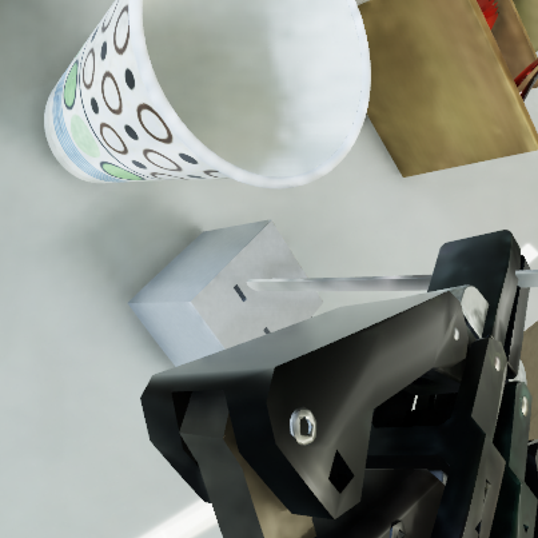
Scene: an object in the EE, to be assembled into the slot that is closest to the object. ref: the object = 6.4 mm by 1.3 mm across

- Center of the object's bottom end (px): [249, 285]
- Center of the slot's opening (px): [240, 293]
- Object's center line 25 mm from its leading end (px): [295, 285]
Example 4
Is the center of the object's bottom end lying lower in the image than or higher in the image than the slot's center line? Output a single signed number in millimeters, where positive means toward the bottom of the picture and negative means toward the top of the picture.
-2.7
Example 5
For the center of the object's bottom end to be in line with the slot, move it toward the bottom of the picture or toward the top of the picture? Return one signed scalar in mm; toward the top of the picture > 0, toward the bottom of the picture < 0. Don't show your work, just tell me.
-2.7
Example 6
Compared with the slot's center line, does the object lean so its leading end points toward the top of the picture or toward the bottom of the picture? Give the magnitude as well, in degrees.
Up, 2°
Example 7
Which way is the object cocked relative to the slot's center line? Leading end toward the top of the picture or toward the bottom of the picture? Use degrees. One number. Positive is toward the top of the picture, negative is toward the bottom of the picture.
2
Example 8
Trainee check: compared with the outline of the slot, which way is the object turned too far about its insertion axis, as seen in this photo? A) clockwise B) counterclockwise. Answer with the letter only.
B
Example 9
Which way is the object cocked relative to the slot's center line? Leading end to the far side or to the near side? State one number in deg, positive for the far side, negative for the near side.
-1
